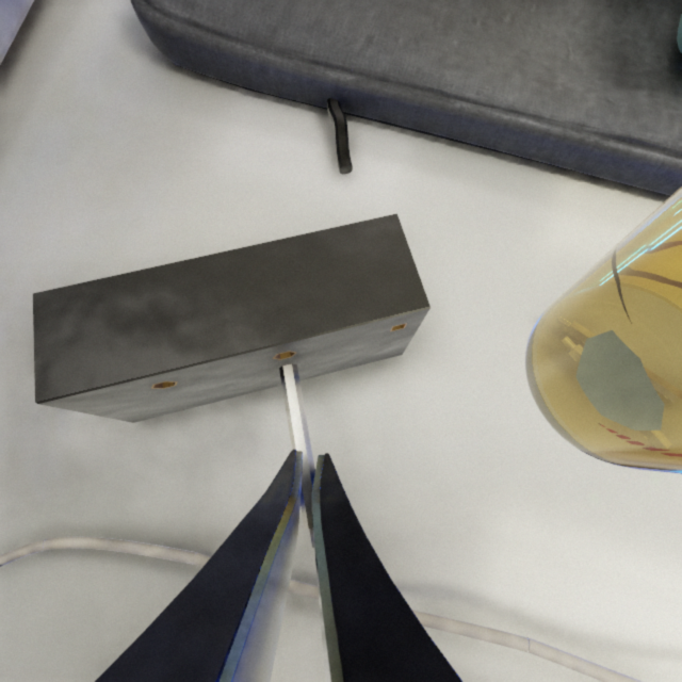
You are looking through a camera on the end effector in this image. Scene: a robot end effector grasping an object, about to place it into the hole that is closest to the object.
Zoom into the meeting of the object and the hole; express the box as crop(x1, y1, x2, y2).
crop(220, 340, 350, 470)
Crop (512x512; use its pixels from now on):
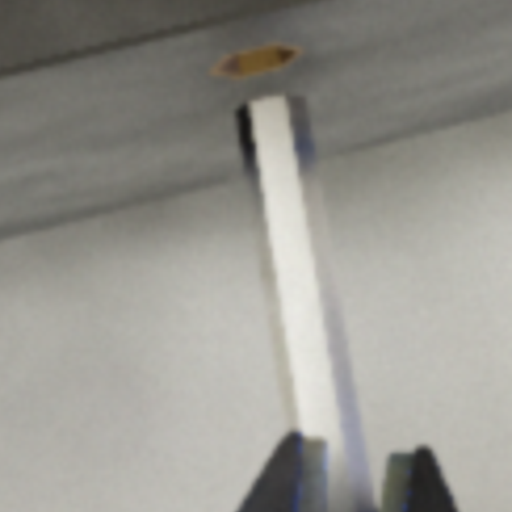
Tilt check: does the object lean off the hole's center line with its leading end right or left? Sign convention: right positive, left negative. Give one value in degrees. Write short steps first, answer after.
Leading end at (270, 103)
20 mm back along its center line: (313, 364)
If it were straight, that would be at (328, 361)
The difference has a component of 15.8 px left
At about 13.85 px/mm, that's 15.8 / 13.85 = 1.1 mm
Its rear end leans asin(1.1 / 20) = 3° that way, so its leading end points right
Answer: 3
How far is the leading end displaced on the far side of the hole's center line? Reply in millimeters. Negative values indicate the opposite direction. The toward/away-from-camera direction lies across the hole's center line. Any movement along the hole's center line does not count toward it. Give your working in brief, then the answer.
Leading end at (270, 103), hole at (256, 61)
Gap along the axis ≈ 2.6 mm
Pushed straight in, it lands at (263, 71)
Its miss has a component of 11.4 px away from the camera
Scale that way ≈ 3.73 px/mm
Offset = 11.4 / 3.73 = 3.1 mm
Answer: 3.1
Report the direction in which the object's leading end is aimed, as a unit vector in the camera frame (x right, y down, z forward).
[-0.20, -0.93, 0.30]
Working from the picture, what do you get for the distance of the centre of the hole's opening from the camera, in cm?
11.6 cm
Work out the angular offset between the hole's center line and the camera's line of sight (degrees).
73
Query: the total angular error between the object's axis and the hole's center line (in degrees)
3
